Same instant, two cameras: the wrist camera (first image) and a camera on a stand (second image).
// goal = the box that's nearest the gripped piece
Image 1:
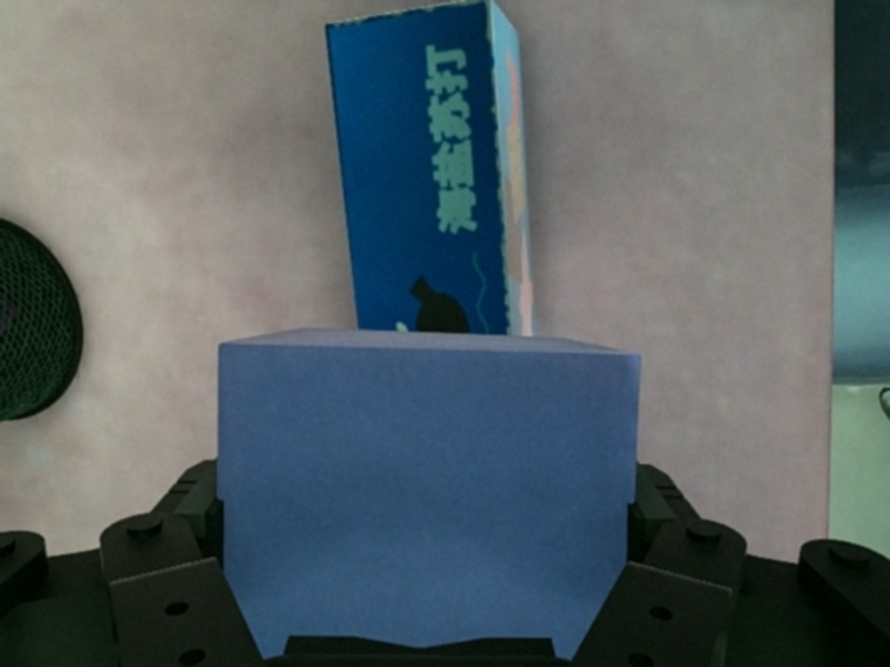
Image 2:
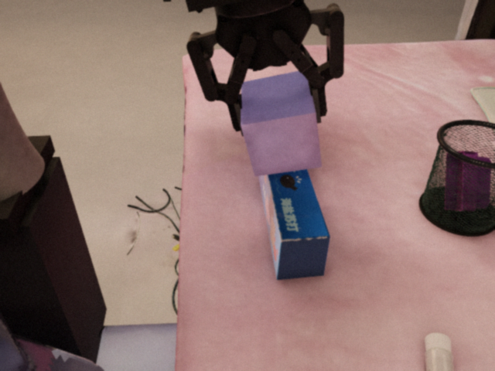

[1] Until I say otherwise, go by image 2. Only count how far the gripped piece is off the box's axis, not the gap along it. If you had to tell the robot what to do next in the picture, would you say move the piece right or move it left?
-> I'd say move it right.
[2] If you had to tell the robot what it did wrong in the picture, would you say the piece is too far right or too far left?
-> I'd say it's too far left.
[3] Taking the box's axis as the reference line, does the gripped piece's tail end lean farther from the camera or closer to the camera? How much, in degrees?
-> Closer, 12 degrees
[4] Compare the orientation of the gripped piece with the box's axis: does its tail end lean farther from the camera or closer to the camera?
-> Closer
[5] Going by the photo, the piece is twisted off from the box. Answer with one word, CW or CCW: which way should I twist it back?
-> CCW
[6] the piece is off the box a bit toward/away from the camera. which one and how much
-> away, 12.3 mm
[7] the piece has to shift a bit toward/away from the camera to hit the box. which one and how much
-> toward, 12.3 mm
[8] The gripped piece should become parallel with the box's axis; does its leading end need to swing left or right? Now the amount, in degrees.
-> Left, 11 degrees
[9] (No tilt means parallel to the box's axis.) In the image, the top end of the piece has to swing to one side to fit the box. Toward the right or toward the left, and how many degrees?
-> Toward the right, 11°
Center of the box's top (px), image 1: (438, 397)
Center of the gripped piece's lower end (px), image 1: (428, 466)
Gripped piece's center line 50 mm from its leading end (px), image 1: (425, 523)
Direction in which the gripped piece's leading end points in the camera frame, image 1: [-0.01, -0.03, 1.00]
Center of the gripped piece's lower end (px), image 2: (286, 148)
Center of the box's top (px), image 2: (287, 170)
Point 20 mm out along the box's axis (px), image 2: (288, 155)
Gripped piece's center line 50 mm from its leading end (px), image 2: (279, 112)
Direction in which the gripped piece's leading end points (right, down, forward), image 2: [0.20, 0.66, 0.72]
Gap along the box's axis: 20.0 mm
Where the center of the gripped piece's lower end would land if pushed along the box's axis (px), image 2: (285, 164)
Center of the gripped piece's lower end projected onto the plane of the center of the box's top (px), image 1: (443, 439)
